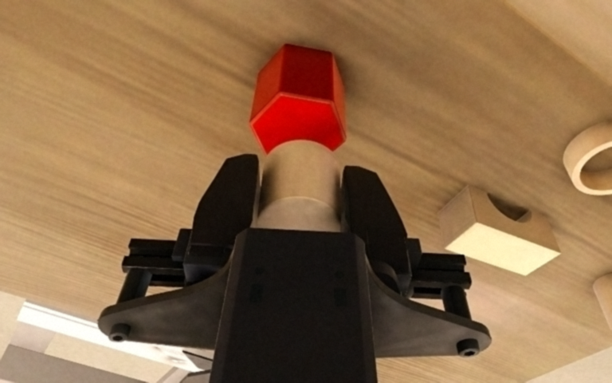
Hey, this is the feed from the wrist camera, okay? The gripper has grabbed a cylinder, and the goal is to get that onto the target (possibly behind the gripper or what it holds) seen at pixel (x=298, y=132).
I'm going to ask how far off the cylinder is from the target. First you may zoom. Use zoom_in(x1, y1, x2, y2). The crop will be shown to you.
zoom_in(160, 40, 420, 300)
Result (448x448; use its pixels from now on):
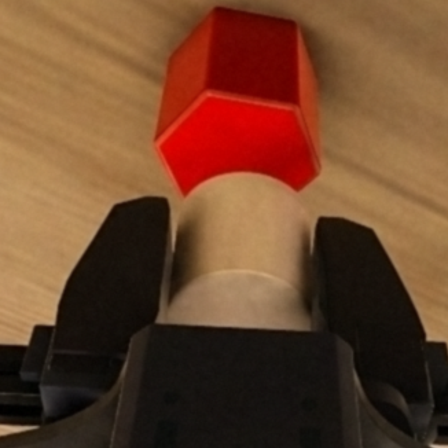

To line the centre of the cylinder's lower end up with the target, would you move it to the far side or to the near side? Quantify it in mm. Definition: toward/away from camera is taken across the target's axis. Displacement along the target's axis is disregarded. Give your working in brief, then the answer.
Leading end at (244, 221), target at (238, 160)
Gap along the axis ≈ 26.8 mm
Pushed straight on, it lands at (248, 144)
Its miss has a component of 16.5 px to the near side
Scale that way ≈ 3.22 px/mm
Offset = 16.5 / 3.22 = 5.1 mm
So: 5.1 mm to the far side

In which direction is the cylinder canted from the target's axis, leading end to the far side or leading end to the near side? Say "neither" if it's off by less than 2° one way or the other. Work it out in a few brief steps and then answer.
If it were straight, the cylinder would be seen about 44° from end-on
It's seen about 43° from end-on
Its rear end leans 44 - 43 = 1° to the near side, so its leading end points to the far side
So: neither

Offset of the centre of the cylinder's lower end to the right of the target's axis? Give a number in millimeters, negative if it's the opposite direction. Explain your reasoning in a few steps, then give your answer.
Leading end at (244, 221), target at (238, 160)
Gap along the axis ≈ 26.8 mm
Pushed straight on, it lands at (248, 144)
Its miss has a component of 9.2 px right
Scale that way ≈ 4.1 px/mm
Offset = 9.2 / 4.1 = 2.2 mm
So: 2.2

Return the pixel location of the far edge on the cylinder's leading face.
(241, 266)

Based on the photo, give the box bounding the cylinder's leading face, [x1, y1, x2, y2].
[179, 170, 310, 266]

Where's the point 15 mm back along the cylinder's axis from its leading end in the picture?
(241, 270)

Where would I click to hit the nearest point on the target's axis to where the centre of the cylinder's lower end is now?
(233, 236)

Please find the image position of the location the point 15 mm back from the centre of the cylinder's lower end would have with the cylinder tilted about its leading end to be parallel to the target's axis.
(241, 271)
